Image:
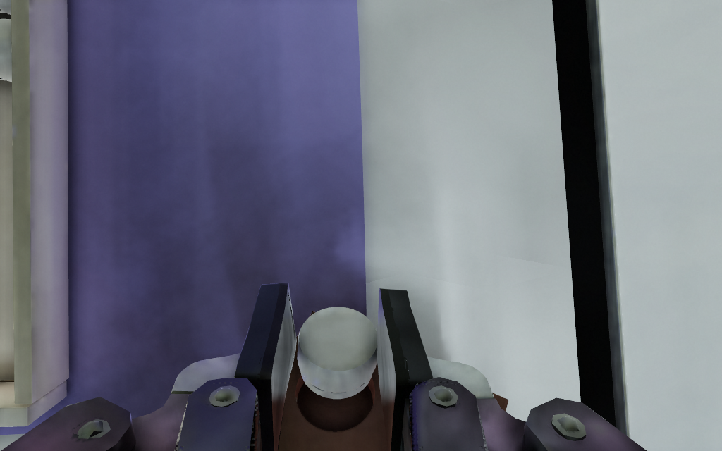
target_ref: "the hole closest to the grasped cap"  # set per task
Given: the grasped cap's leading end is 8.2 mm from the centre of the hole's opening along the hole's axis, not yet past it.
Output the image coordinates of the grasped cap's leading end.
x=336, y=366
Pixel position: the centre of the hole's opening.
x=335, y=391
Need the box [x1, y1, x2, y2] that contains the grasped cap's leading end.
[300, 336, 373, 399]
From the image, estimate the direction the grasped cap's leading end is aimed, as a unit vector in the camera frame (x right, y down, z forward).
[-0.07, 0.77, 0.64]
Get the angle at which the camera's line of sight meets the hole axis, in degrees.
24°
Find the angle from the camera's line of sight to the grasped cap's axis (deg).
34°
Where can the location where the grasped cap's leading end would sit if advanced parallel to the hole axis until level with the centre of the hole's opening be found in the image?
x=336, y=378
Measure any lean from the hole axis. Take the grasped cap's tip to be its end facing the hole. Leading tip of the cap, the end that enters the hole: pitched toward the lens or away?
Toward the lens
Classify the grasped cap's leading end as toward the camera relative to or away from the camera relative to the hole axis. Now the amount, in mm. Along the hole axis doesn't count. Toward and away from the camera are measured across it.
Away, 3.7 mm
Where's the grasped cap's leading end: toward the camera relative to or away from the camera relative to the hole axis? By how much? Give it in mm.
Away, 3.7 mm
